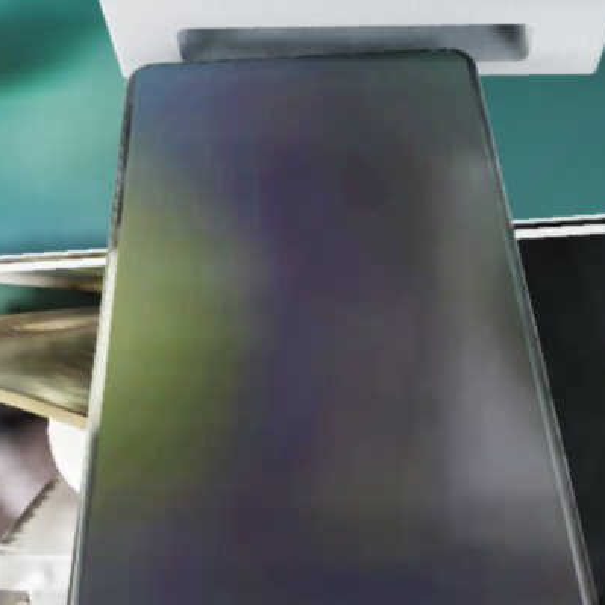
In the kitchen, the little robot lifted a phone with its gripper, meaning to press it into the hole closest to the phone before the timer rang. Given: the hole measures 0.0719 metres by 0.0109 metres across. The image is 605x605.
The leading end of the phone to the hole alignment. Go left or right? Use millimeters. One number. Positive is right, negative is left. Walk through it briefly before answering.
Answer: Leading end at (299, 69), hole at (352, 44)
Gap along the axis ≈ 3.4 mm
Pushed straight in, it lands at (300, 56)
Its miss has a component of 51.7 px left
Scale that way ≈ 4.84 px/mm
Offset = 51.7 / 4.84 = 10.7 mm
Answer: +10.7
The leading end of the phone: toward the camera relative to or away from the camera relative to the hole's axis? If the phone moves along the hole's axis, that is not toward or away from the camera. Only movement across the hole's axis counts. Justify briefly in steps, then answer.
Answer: Leading end at (299, 69), hole at (352, 44)
Gap along the axis ≈ 3.4 mm
Pushed straight in, it lands at (300, 56)
Its miss has a component of 12.5 px away from the camera
Scale that way ≈ 3.33 px/mm
Offset = 12.5 / 3.33 = 3.8 mm
Answer: Away
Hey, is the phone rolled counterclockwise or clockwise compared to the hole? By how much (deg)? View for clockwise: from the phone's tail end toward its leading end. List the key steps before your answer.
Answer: Across its leading end, its midline runs from (140, 77) to (460, 61)
Matched to the hole, that would run from (140, 79) to (461, 58)
So it's rolled about 1° clockwise
Answer: 1° clockwise
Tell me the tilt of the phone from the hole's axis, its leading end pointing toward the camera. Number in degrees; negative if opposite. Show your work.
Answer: If it were straight, the phone would be seen about 49° from end-on
It's seen about 40° from end-on
Its tail end leans 49 - 40 = 9° toward the camera, so its leading end points away from the camera
Answer: -9
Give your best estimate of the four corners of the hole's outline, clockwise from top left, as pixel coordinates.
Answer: (174, 28), (536, 23), (526, 61), (182, 64)
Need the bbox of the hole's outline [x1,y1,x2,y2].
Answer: [174, 23, 536, 64]
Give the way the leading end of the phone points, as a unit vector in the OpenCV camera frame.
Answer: [-0.01, -0.80, 0.59]
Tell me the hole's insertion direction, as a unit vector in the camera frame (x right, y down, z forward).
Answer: [0.05, -0.89, 0.45]
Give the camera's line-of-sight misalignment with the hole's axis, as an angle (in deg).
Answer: 48
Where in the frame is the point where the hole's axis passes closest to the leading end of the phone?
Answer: (352, 57)
